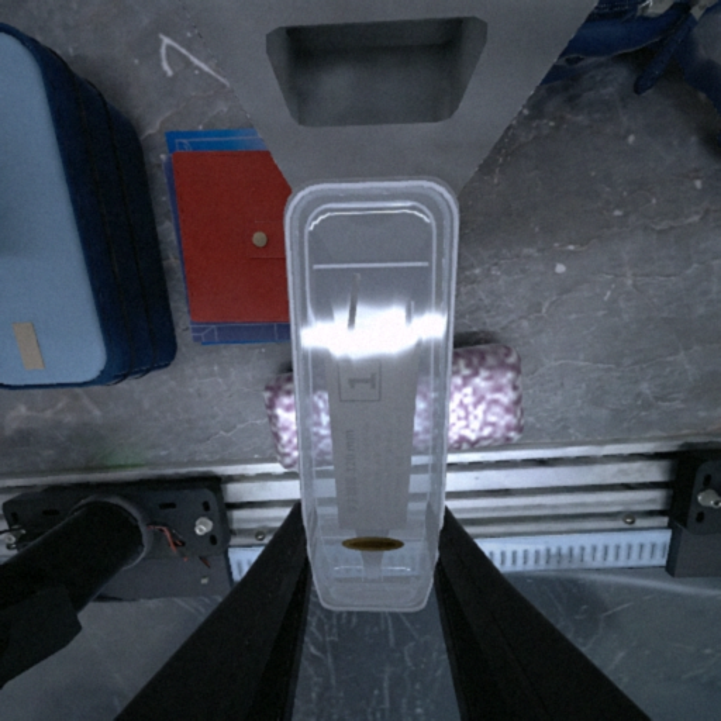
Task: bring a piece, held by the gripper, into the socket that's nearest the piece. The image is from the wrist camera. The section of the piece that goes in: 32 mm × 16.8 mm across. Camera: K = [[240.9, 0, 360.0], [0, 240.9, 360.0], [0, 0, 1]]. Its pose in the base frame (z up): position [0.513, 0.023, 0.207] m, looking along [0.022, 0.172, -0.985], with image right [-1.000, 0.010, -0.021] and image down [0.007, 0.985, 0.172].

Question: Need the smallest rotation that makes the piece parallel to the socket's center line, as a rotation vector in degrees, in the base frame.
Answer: [13, 0, 0]
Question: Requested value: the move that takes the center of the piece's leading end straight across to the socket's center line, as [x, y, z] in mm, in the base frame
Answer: [-0.7, 0.0, -0.1]
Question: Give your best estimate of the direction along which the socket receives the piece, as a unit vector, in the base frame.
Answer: [0.00, -1.00, 0.00]
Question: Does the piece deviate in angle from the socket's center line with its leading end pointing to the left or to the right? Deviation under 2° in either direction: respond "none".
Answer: none
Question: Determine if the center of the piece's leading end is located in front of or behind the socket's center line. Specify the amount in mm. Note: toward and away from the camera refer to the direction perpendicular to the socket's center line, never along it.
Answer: 0.2 mm in front
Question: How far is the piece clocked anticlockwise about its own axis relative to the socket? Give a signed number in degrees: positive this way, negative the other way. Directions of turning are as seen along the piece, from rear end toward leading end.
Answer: 0
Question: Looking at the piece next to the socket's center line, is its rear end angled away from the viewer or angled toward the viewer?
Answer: away
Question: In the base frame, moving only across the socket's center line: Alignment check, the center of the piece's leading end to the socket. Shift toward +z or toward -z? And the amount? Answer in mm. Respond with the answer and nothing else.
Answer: 0.1 mm -z
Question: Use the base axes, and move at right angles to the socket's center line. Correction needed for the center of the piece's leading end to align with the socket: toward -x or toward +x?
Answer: -x
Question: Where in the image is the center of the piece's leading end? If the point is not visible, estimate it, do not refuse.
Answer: [370, 186]
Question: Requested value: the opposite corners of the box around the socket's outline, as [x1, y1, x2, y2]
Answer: [256, 14, 498, 128]
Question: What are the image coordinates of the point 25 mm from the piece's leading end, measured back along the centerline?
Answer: [370, 319]
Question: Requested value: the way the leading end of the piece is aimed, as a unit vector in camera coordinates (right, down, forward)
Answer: [-0.02, -0.92, -0.39]
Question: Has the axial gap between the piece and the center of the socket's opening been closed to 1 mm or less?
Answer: no
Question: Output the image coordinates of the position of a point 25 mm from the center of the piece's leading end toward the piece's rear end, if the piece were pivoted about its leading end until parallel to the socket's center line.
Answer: [370, 322]
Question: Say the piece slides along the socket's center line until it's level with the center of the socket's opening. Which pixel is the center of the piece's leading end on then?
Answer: [369, 83]
